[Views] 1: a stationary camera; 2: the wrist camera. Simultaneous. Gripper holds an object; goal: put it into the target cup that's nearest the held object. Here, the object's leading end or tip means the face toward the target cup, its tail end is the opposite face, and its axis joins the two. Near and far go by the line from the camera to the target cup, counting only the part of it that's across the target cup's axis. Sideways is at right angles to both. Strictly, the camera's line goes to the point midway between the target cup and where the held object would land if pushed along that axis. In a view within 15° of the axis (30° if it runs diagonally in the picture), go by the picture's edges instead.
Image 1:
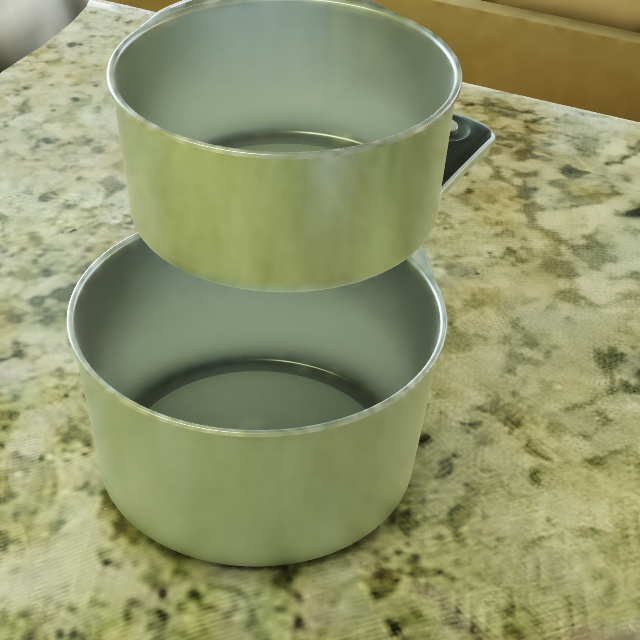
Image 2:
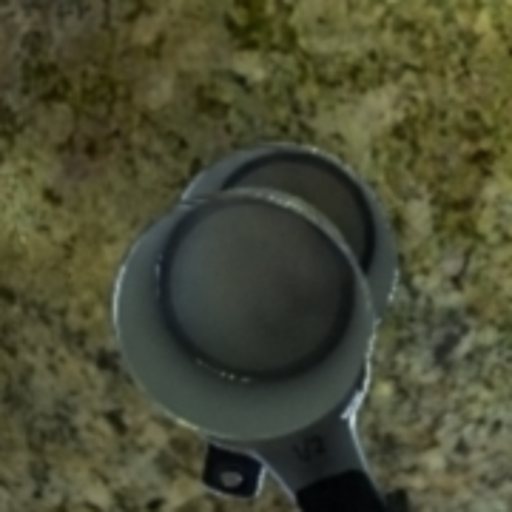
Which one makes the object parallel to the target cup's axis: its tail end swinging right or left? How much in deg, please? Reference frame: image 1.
0.7° right
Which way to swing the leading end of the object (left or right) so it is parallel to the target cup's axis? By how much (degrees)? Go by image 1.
0.7° left
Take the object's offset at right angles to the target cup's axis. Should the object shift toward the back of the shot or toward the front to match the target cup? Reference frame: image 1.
Toward the front
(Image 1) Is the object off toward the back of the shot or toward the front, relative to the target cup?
Toward the back
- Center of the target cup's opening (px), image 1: [258, 308]
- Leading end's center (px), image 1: [284, 209]
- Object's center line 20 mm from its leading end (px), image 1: [284, 128]
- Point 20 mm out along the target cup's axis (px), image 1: [258, 235]
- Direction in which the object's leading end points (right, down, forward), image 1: [-0.02, 0.81, 0.59]
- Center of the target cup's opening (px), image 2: [278, 262]
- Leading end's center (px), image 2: [254, 289]
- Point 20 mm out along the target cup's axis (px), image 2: [272, 277]
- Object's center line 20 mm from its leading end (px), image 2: [245, 309]
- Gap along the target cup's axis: 26.6 mm
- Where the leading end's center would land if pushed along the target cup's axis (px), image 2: [264, 268]
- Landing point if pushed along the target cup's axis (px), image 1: [282, 307]
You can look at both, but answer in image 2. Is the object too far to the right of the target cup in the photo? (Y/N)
N
